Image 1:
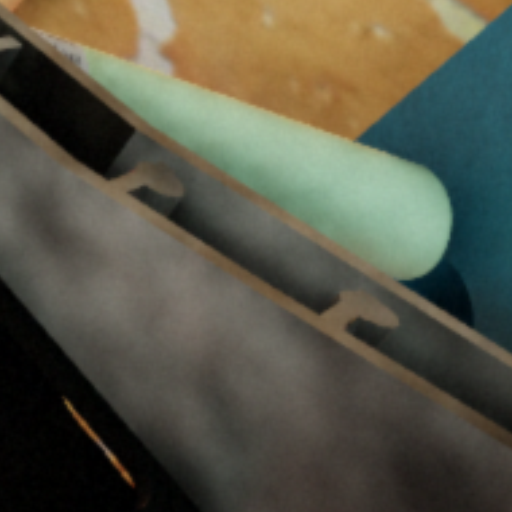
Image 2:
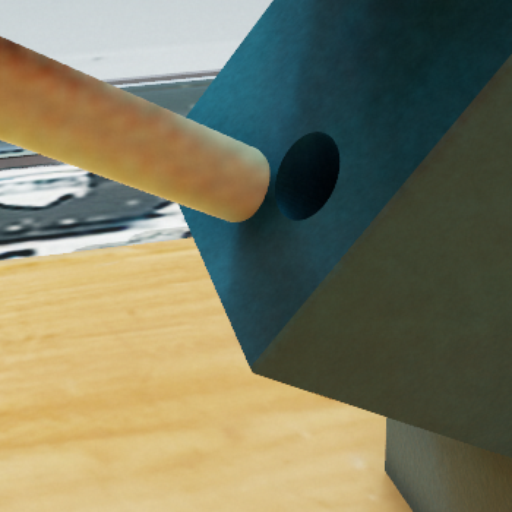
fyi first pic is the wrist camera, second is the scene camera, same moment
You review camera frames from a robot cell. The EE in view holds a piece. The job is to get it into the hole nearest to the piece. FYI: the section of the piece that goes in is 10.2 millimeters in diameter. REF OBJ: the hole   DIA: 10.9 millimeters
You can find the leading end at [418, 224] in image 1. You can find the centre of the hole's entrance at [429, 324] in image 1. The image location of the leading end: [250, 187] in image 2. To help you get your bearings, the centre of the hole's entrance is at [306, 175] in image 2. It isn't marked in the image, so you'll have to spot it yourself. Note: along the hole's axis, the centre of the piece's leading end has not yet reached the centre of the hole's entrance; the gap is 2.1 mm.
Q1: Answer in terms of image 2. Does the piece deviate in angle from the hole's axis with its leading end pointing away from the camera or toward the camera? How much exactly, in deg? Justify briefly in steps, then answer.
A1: Leading end at [250, 187]
30 mm back along its center line: [34, 102]
If it were straight, that would be at [44, 99]
The difference has a component of 9.2 px away from the camera
At about 3.77 px/mm, that's 9.2 / 3.77 = 2.4 mm
Its back end leans asin(2.4 / 30) = 5° that way, so its leading end points toward the camera
=> 5° toward
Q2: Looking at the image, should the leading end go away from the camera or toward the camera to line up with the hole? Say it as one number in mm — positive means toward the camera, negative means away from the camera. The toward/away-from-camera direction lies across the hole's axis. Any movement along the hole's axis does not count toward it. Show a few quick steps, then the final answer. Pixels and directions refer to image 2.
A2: Image 2: leading end at [250, 187], hole at [306, 175]
Image 1: leading end at [418, 224], hole at [429, 324]
Let g be the gap along the axis, d the offset away from image 2's camera, and s the offset downward in image 2
s ≈ 4.1 mm
In image 2 it looks 5.6 mm out along the axis: 0.78 g + 0.63 d - 0.01 s = 5.6
In image 1 it looks 1.2 mm out along the axis: 0.77 g - 0.39 d + 0.51 s = 1.2
Solving: g = 2.1 mm, d = 6.4 mm
=> 6.4
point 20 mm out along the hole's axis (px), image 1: [227, 291]
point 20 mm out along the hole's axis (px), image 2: [174, 115]
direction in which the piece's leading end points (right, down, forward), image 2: [0.84, 0.39, 0.39]
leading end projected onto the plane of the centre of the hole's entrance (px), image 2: [263, 193]
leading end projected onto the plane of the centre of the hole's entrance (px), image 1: [438, 228]
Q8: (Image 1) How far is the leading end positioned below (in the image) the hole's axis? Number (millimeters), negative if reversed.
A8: -7.6
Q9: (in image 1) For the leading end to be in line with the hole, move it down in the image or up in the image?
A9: down
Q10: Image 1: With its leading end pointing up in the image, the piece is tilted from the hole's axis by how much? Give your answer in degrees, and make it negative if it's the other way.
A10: -5
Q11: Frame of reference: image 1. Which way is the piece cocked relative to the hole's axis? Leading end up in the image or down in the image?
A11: down
